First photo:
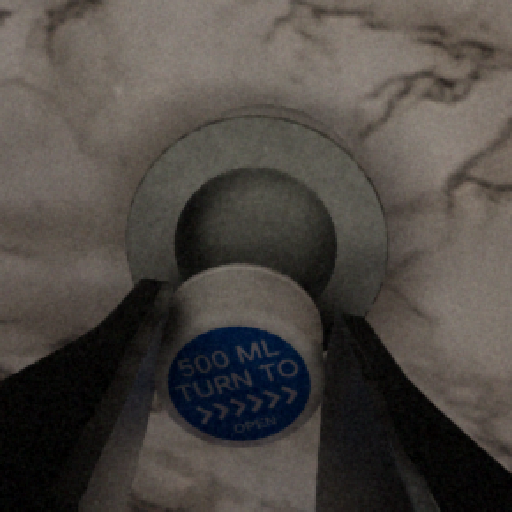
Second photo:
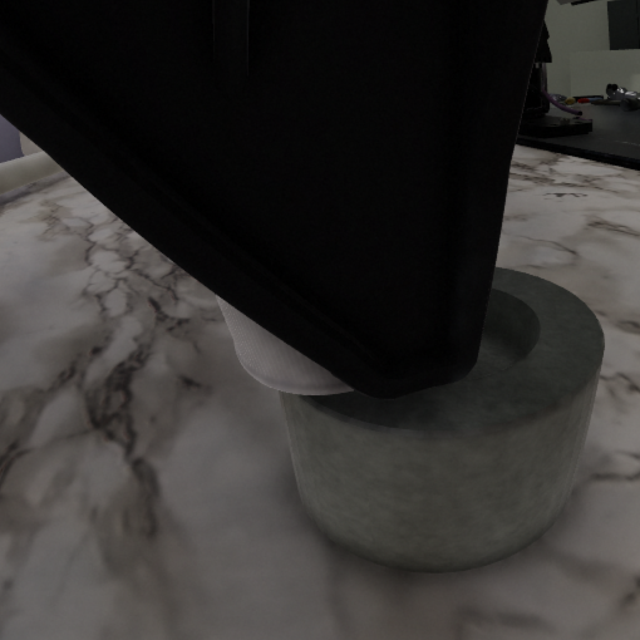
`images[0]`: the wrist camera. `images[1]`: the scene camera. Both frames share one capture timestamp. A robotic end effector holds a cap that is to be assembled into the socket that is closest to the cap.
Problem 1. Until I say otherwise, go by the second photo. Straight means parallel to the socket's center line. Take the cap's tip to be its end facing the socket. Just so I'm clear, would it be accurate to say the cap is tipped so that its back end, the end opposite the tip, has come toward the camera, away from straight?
Yes
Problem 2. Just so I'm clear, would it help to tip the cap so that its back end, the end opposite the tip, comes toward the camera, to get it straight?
No
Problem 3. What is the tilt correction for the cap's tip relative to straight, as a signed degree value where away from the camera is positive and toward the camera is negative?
-9°
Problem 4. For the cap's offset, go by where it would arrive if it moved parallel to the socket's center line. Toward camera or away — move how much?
6 mm away from the camera.
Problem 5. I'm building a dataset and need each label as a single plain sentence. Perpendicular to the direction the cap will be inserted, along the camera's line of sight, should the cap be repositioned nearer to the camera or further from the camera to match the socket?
It should be repositioned further from the camera.
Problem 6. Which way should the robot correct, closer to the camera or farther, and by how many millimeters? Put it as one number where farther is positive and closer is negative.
+6 mm
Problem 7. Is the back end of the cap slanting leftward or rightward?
It slants leftward.
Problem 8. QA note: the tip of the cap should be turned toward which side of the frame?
Left
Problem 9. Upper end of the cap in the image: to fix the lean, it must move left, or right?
right
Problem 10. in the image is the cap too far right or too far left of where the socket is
too far left
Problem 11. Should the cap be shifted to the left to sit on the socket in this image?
No
